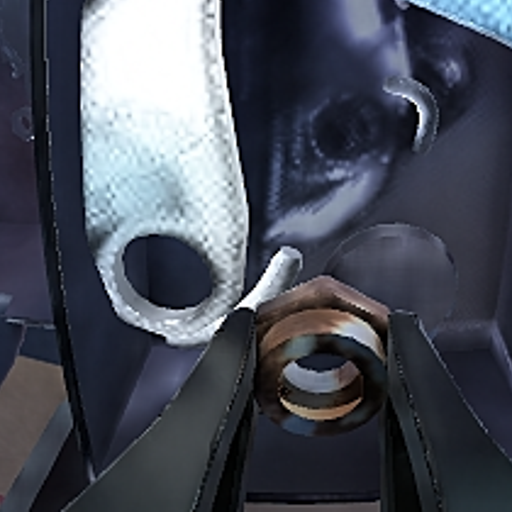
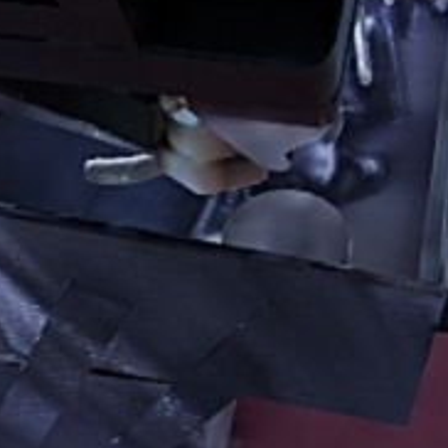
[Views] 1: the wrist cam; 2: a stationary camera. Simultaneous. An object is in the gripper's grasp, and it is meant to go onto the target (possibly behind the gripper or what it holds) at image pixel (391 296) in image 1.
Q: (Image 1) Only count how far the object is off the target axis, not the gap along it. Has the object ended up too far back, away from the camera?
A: No

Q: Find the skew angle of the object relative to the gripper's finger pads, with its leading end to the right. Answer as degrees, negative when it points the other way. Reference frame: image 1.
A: 0

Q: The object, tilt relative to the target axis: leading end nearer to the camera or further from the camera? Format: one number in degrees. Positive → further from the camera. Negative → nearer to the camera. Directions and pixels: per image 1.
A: 4
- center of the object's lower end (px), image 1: (321, 339)
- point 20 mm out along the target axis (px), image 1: (406, 348)
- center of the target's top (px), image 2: (286, 232)
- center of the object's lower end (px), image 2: (218, 155)
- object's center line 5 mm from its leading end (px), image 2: (216, 137)
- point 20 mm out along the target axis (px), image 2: (287, 172)
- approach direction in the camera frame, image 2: [0.00, 0.55, 0.83]
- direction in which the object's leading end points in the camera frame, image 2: [0.02, 0.61, 0.79]
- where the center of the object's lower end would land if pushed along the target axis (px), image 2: (223, 215)
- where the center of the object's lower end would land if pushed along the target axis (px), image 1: (318, 288)

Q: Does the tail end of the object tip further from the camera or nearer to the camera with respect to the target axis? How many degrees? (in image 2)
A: further, 5°

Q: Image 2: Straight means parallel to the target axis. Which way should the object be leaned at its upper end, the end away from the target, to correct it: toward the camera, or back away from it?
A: Toward the camera
